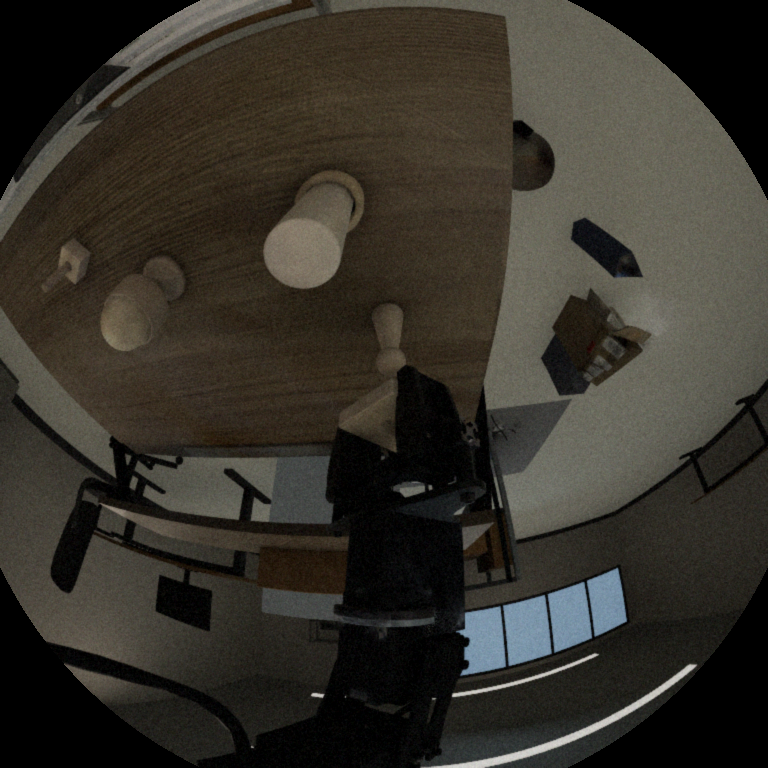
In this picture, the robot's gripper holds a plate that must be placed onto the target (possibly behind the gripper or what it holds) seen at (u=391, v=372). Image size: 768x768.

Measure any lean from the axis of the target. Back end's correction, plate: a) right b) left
a

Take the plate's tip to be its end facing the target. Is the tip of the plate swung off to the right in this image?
Yes.

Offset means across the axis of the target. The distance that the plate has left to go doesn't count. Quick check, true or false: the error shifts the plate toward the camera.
True
